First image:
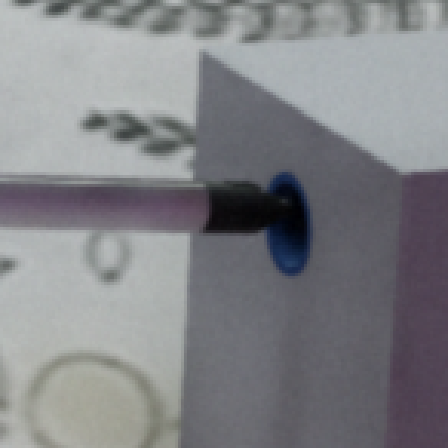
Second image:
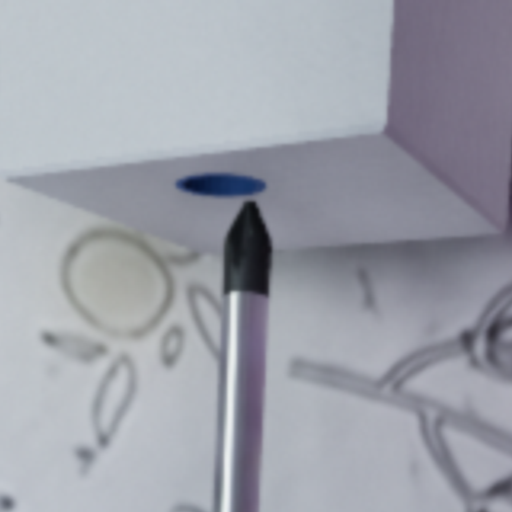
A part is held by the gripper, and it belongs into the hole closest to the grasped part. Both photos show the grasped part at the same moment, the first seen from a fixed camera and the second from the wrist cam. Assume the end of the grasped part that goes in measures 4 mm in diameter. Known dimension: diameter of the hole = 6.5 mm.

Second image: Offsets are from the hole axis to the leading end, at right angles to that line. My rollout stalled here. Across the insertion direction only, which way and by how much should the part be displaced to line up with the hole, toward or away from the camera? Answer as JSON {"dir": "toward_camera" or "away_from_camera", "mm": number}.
{"dir": "away_from_camera", "mm": 4.2}

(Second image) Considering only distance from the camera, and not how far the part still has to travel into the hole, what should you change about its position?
Move it farther from the camera

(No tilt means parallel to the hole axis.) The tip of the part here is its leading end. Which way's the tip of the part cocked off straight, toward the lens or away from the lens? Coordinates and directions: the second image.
Away

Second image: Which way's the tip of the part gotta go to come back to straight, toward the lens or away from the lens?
Toward

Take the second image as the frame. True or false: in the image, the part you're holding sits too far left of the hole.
False

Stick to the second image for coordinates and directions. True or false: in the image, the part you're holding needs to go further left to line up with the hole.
True
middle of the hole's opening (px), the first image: (287, 224)
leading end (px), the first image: (287, 209)
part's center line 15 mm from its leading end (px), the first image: (109, 204)
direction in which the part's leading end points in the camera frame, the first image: [0.85, -0.01, 0.53]
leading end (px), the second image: (250, 202)
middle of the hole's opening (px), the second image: (220, 185)
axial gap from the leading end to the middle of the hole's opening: 2.3 mm
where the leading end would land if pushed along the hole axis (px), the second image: (251, 173)
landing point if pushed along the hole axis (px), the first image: (314, 207)

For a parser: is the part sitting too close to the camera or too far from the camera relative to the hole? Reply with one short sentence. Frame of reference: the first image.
It is too close to the camera.

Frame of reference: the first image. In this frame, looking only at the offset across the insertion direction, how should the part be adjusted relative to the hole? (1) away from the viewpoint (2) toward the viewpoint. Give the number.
1
